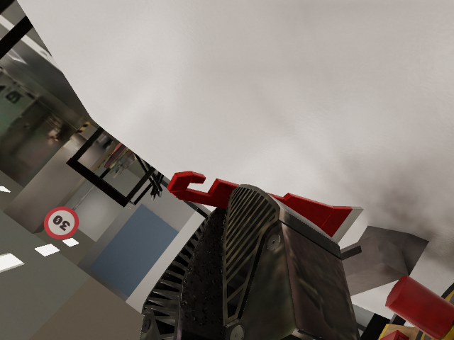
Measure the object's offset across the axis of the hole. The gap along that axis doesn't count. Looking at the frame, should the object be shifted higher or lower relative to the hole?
Lower
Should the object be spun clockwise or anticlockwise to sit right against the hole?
clockwise
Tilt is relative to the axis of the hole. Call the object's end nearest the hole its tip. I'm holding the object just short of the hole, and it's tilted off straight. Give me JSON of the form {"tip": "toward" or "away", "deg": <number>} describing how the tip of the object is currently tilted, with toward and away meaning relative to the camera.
{"tip": "away", "deg": 16}
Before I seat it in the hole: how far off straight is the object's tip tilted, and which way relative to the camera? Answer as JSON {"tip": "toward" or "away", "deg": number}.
{"tip": "away", "deg": 16}
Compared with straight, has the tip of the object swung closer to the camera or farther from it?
farther
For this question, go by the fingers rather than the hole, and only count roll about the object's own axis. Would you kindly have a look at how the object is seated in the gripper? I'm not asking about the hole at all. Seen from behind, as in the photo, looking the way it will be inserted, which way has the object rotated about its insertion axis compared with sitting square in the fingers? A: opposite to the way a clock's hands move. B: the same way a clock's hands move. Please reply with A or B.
A
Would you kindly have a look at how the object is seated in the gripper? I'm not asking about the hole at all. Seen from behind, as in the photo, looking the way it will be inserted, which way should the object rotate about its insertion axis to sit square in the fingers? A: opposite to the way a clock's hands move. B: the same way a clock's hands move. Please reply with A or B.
B
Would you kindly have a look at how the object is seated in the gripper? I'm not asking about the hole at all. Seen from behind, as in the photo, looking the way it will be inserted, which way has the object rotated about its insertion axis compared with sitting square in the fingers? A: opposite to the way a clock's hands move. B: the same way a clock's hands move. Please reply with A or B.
A
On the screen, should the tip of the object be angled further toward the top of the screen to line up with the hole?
No
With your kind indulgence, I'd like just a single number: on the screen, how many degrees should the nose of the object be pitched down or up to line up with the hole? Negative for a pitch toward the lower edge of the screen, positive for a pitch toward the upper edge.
-8°
